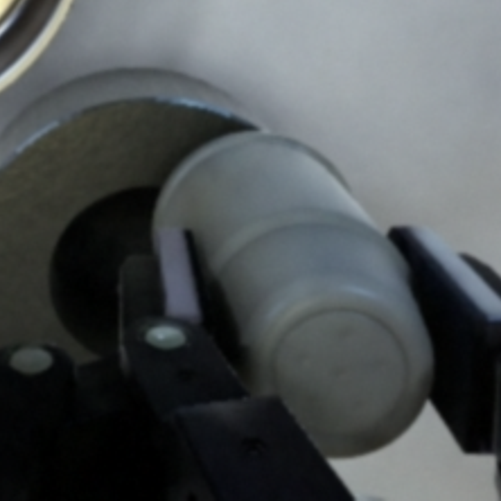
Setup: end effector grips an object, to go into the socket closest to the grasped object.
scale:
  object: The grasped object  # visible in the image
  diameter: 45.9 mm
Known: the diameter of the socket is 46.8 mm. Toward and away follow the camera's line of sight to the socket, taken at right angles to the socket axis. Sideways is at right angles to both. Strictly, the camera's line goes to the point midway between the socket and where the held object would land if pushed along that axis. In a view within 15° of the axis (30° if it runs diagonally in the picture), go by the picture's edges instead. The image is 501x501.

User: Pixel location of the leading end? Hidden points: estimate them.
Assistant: (253, 229)
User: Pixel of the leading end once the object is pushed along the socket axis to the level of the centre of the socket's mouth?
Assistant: (248, 220)
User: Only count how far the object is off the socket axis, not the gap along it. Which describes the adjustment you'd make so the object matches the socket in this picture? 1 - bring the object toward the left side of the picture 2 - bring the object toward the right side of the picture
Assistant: 1
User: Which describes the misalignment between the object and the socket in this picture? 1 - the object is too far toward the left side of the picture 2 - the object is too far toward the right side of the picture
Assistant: 2
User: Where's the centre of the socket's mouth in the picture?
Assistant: (146, 278)
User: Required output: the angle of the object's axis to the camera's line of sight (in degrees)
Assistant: 19 deg
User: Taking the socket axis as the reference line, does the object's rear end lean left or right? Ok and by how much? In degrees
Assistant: Left, 1 deg
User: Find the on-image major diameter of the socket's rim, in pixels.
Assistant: 197 px
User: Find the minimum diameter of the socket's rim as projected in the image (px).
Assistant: 178 px
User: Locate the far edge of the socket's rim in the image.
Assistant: (181, 359)
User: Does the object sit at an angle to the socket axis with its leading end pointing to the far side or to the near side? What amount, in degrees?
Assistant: Far side, 9 deg
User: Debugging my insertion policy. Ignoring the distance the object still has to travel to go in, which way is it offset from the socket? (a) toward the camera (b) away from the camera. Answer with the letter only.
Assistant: a
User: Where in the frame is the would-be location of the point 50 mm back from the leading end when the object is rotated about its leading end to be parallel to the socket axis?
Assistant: (324, 351)
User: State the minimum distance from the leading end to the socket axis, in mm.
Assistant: 27.6 mm
